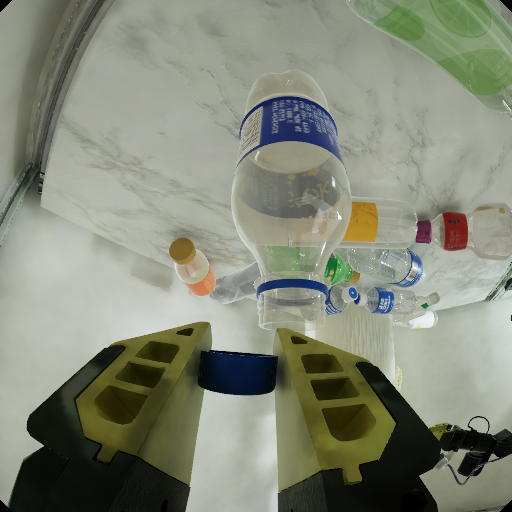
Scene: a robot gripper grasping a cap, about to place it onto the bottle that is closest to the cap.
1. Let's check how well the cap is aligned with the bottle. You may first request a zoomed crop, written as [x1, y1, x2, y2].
[90, 200, 380, 490]
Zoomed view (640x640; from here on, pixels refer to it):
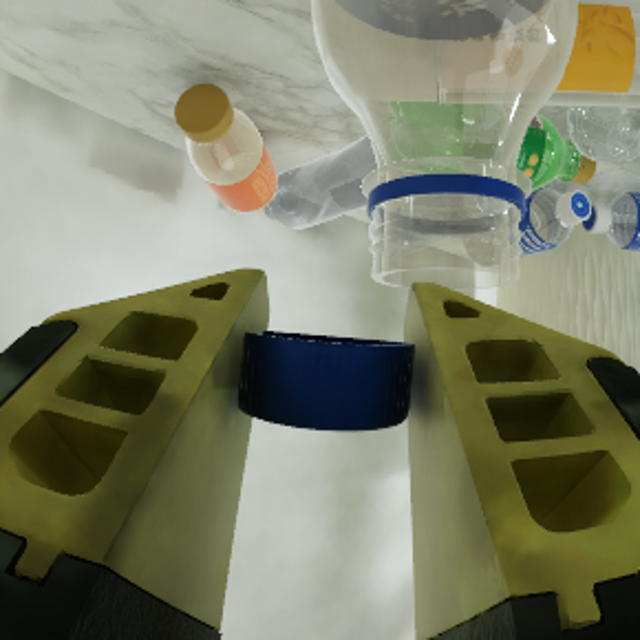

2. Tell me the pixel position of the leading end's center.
[326, 338]

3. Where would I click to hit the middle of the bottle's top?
[445, 281]

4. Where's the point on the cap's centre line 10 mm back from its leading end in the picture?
[321, 399]

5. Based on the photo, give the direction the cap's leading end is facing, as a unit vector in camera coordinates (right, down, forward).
[0.07, -0.93, 0.36]

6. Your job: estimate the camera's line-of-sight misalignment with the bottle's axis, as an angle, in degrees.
81

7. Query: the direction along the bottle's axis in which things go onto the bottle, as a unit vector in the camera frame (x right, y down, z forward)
[0.07, -0.90, 0.42]

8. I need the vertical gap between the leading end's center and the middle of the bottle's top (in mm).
11.1

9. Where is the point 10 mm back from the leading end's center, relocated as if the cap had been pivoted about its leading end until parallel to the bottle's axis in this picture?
[321, 399]

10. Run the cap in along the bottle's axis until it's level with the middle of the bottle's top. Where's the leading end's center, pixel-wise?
[332, 271]

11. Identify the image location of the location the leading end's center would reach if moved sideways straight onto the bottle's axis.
[442, 346]

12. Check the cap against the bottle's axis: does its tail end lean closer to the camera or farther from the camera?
Farther

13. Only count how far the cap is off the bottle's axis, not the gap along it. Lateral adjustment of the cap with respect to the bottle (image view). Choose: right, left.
Right

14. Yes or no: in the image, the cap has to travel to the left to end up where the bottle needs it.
No
